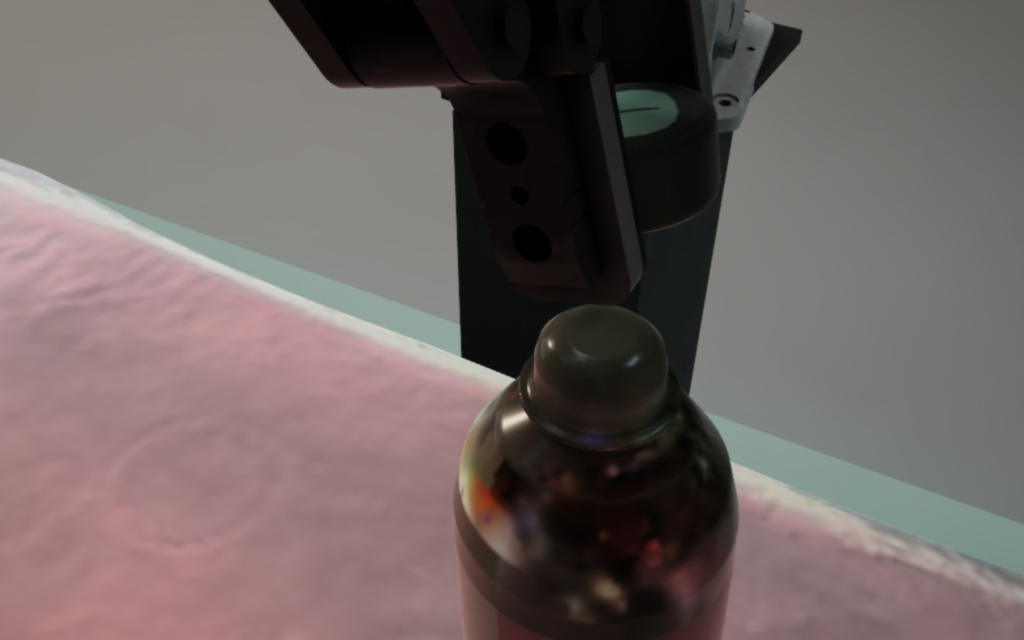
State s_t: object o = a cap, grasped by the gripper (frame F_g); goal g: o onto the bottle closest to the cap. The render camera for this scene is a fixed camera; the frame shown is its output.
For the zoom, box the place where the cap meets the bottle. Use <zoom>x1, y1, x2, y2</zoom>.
<zoom>390, 70, 840, 520</zoom>
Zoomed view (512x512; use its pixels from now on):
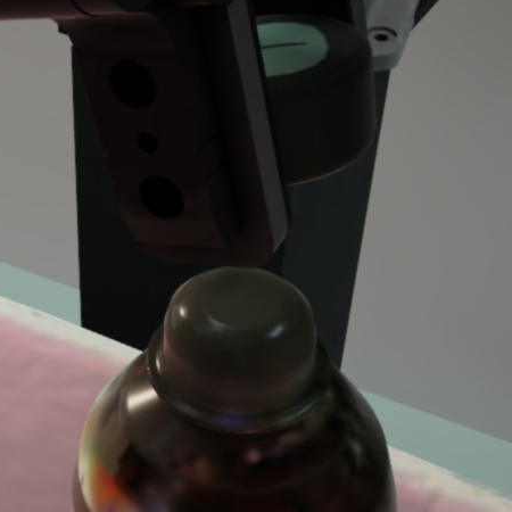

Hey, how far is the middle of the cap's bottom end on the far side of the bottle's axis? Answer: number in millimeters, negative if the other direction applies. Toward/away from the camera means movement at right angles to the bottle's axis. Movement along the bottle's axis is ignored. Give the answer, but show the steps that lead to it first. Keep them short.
Bottom at (274, 144), bottle at (241, 300)
Gap along the axis ≈ 32.8 mm
Pushed straight on, it lands at (258, 310)
Its miss has a component of 8.6 px nearer to the camera
Scale that way ≈ 3.94 px/mm
Offset = 8.6 / 3.94 = 2.2 mm
So: -2.2

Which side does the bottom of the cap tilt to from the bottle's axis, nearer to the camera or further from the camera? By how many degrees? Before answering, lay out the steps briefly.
Bottom at (274, 144)
10 mm back along its center line: (270, 82)
If it were straight, that would be at (280, 85)
The difference has a component of 3.1 px further from the camera
At about 3.59 px/mm, that's 3.1 / 3.59 = 0.9 mm
Its top leans asin(0.9 / 10) = 5° that way, so its bottom points nearer to the camera
So: Nearer, 5 degrees

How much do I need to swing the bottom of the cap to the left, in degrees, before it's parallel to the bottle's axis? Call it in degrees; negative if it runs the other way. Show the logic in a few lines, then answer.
Bottom at (274, 144)
10 mm back along its center line: (270, 82)
If it were straight, that would be at (280, 85)
The difference has a component of 10.3 px to the left
At about 7.05 px/mm, that's 10.3 / 7.05 = 1.5 mm
Its top leans asin(1.5 / 10) = 9° that way, so its bottom points to the right
So: 9

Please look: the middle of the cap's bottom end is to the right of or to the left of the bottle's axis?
Right

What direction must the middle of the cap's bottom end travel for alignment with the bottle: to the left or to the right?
Left
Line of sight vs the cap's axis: 62 degrees
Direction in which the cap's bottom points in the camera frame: [0.13, 0.82, 0.56]
